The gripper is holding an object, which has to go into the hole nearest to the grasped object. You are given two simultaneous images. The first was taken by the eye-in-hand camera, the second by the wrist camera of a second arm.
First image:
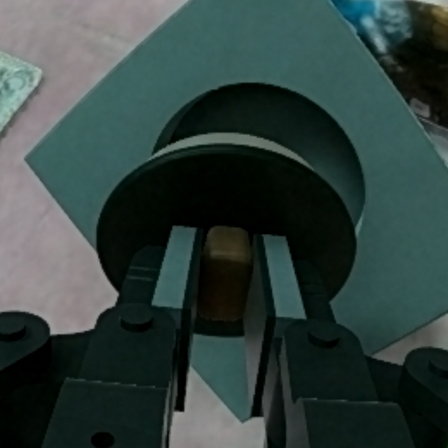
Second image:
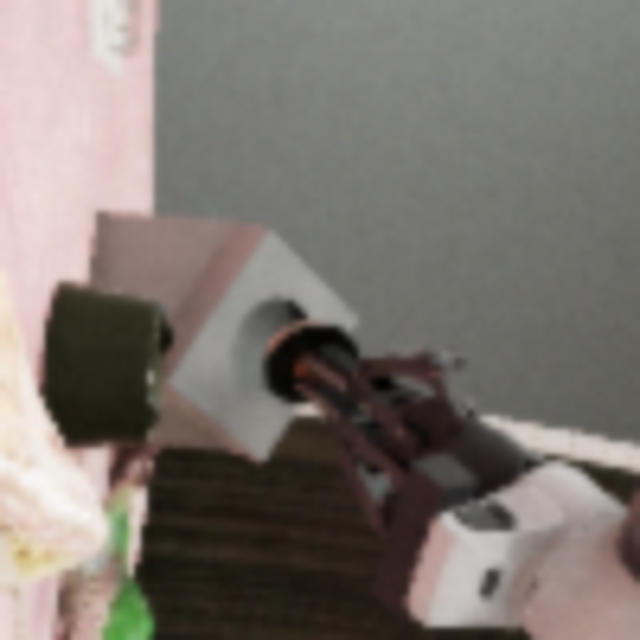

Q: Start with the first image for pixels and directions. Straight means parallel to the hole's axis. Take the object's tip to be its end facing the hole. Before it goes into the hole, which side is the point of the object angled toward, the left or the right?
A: It's angled toward the left.
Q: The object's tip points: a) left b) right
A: a
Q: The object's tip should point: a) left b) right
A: b
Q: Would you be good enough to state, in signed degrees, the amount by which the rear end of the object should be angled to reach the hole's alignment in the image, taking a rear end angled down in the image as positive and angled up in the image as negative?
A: -23°
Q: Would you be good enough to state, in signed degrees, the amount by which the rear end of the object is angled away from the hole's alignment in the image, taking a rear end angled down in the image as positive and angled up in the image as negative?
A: +23°
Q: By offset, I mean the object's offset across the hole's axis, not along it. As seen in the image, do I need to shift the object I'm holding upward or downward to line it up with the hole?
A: downward
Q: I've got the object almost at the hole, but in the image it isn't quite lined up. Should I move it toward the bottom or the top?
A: bottom
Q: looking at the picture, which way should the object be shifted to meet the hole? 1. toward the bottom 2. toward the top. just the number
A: 1
